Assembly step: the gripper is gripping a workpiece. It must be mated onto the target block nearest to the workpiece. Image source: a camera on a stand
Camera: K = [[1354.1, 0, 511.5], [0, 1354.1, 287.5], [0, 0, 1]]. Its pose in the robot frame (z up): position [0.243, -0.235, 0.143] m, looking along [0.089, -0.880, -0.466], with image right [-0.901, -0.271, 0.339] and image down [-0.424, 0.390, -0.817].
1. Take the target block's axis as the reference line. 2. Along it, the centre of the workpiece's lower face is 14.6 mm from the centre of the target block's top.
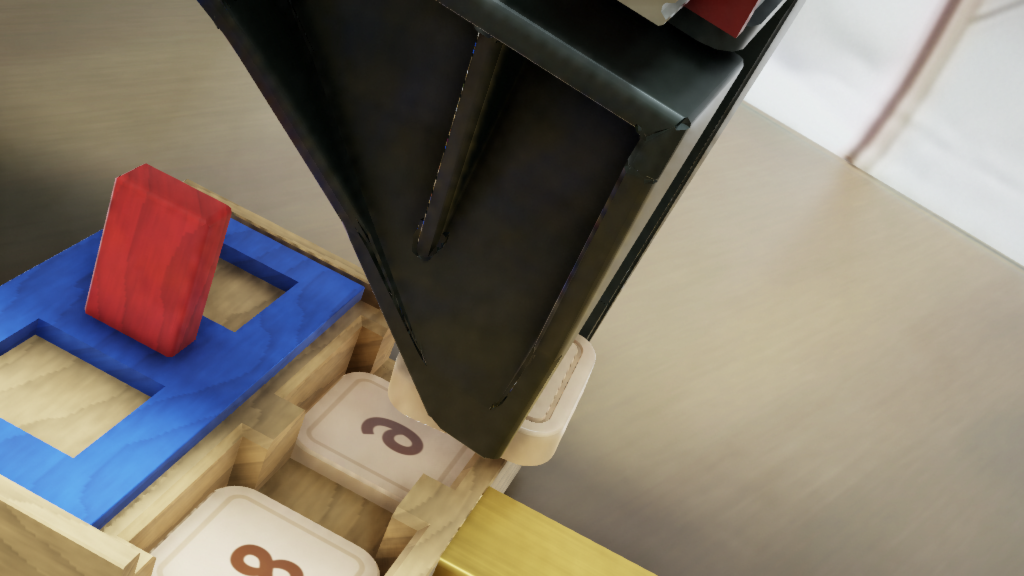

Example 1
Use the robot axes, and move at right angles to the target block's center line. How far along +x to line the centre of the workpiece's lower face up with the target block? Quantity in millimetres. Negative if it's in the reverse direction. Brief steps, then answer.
Move right ≈ -11.8 mm, along [-0.99, -0.12, 0.00]
Move to the far side ≈ -1.1 mm, along [0.12, -0.99, 0.00]
x: -11.8 × -0.99 + -1.1 × 0.12 = 11.6 mm
So: 11.6
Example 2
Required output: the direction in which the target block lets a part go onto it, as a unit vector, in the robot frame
[0.00, 0.00, -1.00]
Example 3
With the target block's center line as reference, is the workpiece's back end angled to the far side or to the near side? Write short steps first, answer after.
Bottom at (488, 389)
10 mm back along its center line: (504, 343)
If it were straight, that would be at (509, 340)
The difference has a component of 4.5 px to the near side
At about 3.17 px/mm, that's 4.5 / 3.17 = 1.4 mm
Its back end leans asin(1.4 / 10) = 8° that way, so its bottom points to the far side
So: Near side
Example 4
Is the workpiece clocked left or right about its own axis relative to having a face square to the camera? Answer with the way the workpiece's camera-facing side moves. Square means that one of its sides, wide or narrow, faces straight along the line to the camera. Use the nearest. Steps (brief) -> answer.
Across its bottom, its midline runs from (410, 355) to (568, 424)
Square to the camera, that would run from (406, 361) to (570, 417)
So it's rolled about 7° left
So: Left
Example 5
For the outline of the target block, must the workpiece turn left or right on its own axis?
Left
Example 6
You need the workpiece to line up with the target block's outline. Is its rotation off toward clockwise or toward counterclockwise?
It's off toward counterclockwise.
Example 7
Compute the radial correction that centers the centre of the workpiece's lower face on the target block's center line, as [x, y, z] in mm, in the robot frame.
[11.6, 2.5, 0.0]
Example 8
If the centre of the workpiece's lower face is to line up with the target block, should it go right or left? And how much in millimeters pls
11.8 mm left
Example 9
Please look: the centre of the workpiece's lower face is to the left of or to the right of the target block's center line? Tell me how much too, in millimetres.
11.8 mm right
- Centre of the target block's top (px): (392, 435)
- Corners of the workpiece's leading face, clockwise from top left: (440, 310), (591, 375), (542, 478), (376, 405)
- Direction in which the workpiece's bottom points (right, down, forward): [-0.25, 0.77, 0.59]
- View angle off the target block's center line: 55 deg
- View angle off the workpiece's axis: 50 deg
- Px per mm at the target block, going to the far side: 3.5
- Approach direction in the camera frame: [-0.34, 0.82, 0.47]
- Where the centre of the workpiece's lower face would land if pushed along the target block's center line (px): (459, 458)
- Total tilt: 9 deg
